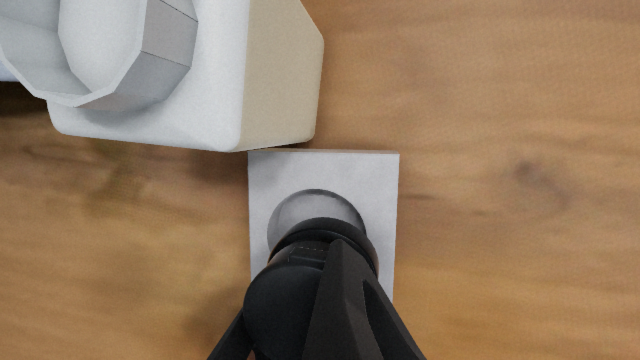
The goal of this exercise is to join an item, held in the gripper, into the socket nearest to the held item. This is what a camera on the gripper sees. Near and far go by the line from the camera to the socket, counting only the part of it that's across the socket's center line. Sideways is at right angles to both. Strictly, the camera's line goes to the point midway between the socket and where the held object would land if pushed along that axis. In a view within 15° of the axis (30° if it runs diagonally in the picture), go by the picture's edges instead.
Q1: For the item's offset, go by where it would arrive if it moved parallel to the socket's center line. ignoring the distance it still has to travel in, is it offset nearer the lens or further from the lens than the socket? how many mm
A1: further from the lens, 5 mm
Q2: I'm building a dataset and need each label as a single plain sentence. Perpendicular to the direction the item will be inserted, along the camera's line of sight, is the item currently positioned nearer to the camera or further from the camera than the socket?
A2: It is positioned further from the camera.
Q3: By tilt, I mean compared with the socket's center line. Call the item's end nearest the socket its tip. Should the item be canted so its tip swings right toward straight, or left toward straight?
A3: Right
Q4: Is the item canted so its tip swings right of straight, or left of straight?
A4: Left
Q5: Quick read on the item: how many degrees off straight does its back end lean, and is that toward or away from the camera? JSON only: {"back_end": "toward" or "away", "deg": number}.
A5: {"back_end": "away", "deg": 5}
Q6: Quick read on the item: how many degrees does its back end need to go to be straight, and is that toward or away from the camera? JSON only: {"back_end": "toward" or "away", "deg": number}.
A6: {"back_end": "toward", "deg": 5}
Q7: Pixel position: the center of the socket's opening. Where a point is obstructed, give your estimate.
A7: (315, 238)
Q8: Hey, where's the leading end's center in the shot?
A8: (326, 264)
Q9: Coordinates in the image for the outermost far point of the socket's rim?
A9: (293, 279)
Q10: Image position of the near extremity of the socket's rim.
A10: (338, 194)
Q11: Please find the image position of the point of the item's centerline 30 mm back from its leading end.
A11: (310, 312)
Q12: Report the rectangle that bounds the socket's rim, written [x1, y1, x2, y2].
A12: [266, 188, 367, 285]
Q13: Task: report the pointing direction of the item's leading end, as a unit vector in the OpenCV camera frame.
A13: [0.19, -0.26, 0.95]
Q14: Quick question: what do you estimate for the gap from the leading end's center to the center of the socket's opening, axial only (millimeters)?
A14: 8 mm
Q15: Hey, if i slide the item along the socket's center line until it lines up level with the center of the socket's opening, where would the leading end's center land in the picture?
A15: (329, 257)
